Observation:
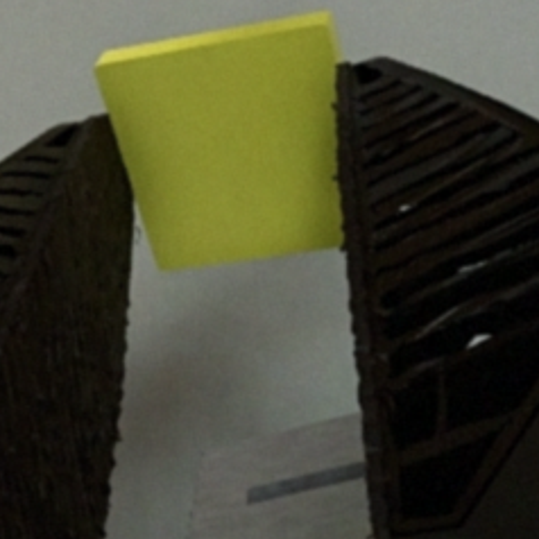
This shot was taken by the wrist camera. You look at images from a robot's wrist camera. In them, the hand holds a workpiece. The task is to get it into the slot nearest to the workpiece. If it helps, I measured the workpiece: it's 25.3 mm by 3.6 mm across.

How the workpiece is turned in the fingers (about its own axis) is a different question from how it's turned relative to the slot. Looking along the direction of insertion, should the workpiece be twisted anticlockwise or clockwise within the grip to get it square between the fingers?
anticlockwise
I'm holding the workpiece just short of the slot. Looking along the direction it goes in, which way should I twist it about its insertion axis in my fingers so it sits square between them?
Counterclockwise
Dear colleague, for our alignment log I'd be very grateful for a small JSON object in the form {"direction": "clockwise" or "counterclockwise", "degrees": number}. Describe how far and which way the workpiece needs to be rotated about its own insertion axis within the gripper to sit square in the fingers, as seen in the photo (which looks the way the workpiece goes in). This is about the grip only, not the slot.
{"direction": "counterclockwise", "degrees": 5}
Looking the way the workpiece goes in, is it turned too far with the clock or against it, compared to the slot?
With it
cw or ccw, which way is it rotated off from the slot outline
cw
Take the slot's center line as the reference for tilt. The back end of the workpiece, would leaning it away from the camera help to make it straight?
Yes
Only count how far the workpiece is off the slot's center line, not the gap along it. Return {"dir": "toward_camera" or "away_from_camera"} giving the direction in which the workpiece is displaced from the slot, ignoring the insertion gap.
{"dir": "away_from_camera"}
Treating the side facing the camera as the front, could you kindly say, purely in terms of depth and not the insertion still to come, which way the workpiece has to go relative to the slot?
Toward the front
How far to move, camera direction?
3 mm toward the camera.
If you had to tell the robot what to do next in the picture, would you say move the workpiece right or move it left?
I'd say move it right.
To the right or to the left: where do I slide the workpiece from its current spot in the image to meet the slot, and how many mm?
To the right, 3 mm
